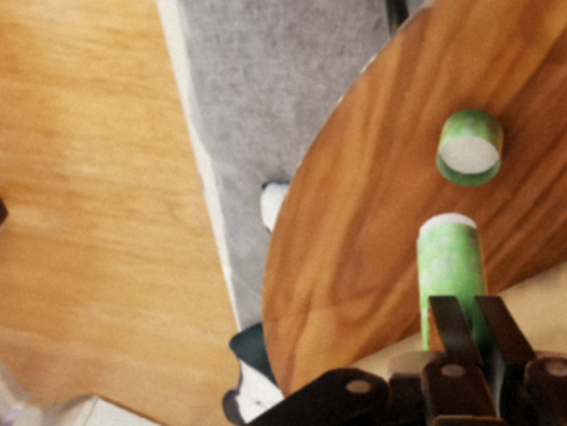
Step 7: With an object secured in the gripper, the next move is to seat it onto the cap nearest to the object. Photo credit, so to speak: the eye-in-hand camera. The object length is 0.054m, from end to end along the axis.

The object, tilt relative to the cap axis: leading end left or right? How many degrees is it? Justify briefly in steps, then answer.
Leading end at (447, 228)
20 mm back along its center line: (453, 288)
If it were straight, that would be at (438, 280)
The difference has a component of 16.5 px right
At about 3.75 px/mm, that's 16.5 / 3.75 = 4.4 mm
Its rear end leans asin(4.4 / 20) = 13° that way, so its leading end points left
So: 13° left

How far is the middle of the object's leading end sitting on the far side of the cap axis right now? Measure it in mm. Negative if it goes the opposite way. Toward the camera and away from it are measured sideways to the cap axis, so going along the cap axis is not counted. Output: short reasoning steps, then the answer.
Leading end at (447, 228), cap at (469, 151)
Gap along the axis ≈ 20.1 mm
Pushed straight on, it lands at (455, 182)
Its miss has a component of 32.3 px farther from the camera
Scale that way ≈ 2.63 px/mm
Offset = 32.3 / 2.63 = 12.3 mm
So: 12.3

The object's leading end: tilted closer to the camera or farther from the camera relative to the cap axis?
closer

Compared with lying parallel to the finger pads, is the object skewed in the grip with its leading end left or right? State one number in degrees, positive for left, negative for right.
1
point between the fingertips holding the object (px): (459, 328)
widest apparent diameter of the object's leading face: 57 px
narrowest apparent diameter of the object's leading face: 32 px
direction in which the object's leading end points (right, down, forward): [-0.01, -0.86, 0.51]
